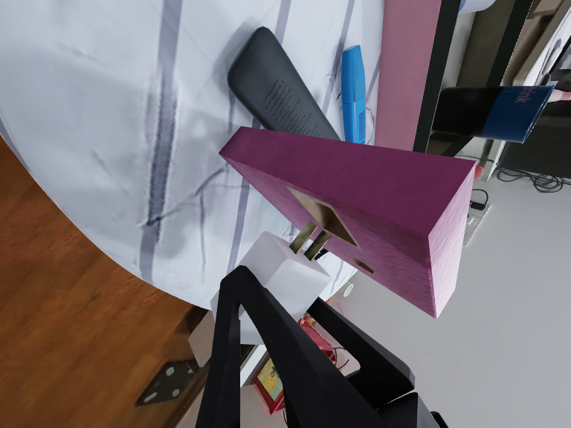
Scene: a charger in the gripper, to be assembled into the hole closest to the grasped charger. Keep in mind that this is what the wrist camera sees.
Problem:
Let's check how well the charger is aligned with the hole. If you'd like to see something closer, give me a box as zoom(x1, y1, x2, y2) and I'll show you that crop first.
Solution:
zoom(140, 128, 440, 428)
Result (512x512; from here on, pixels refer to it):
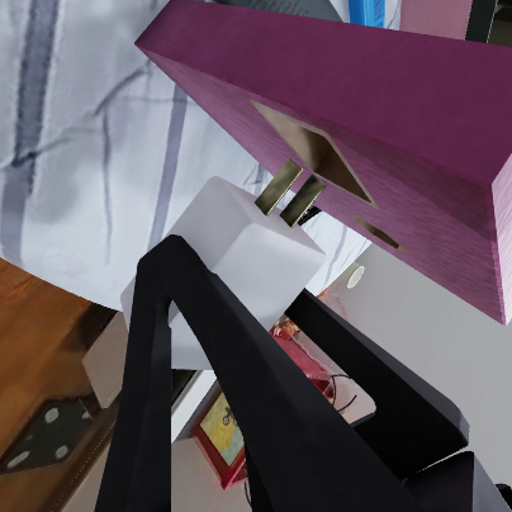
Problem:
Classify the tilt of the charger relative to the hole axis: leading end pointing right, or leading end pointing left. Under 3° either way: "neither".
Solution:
neither
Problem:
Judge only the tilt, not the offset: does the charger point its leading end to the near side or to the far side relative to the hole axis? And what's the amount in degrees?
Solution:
12° to the near side
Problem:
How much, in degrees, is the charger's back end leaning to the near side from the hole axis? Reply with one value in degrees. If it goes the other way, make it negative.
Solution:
-12
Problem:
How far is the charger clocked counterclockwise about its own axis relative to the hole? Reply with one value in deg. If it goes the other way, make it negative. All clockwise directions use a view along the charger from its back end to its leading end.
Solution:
5
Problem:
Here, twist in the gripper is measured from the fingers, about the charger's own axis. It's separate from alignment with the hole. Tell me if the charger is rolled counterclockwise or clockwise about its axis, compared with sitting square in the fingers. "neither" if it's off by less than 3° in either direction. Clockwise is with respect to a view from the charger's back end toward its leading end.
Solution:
counterclockwise
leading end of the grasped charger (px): (308, 171)
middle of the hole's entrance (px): (318, 158)
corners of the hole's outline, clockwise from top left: (258, 107), (325, 137), (373, 204), (314, 172)
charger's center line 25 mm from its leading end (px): (256, 237)
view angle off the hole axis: 78°
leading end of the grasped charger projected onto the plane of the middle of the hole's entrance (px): (317, 159)
